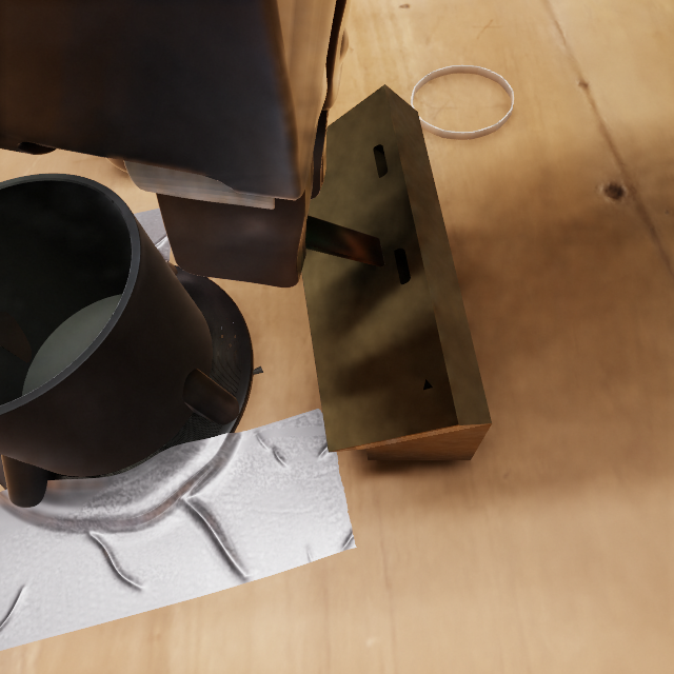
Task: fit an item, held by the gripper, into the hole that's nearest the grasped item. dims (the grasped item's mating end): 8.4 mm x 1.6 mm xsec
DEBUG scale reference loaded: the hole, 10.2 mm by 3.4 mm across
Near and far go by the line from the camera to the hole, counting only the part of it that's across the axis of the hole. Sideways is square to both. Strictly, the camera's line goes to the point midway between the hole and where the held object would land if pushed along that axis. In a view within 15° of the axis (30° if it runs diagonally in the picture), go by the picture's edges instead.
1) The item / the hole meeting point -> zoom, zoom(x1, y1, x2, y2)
zoom(270, 150, 450, 330)
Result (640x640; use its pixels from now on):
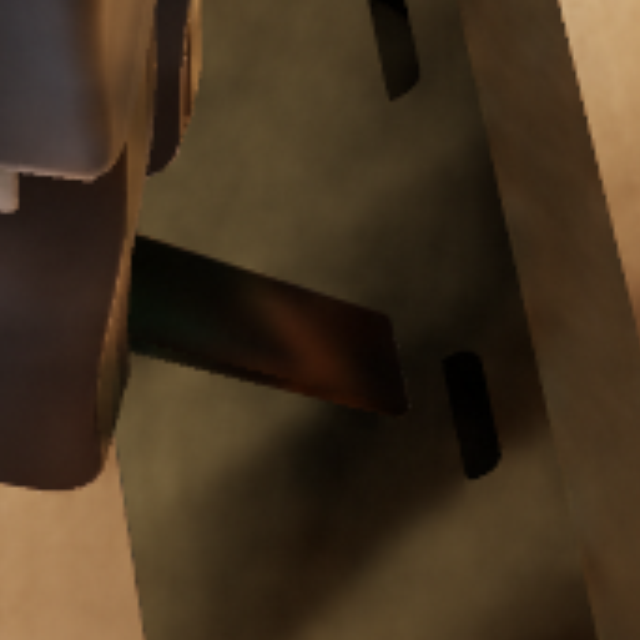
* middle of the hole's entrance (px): (472, 412)
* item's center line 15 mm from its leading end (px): (248, 323)
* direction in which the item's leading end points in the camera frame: [0.72, 0.07, 0.69]

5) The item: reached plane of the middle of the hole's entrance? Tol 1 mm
no
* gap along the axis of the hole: 7.8 mm
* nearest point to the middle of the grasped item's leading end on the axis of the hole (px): (411, 389)

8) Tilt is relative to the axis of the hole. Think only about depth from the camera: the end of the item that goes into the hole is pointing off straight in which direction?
Toward the camera

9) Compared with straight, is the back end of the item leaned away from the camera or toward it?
Away from the camera

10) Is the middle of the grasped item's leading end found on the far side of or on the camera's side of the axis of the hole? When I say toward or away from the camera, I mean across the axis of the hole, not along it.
far side

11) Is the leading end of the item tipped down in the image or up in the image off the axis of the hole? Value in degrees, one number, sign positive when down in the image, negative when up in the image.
-4

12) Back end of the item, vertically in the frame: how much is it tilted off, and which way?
4°, down

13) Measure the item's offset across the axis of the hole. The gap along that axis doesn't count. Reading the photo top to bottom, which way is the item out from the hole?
Toward the top
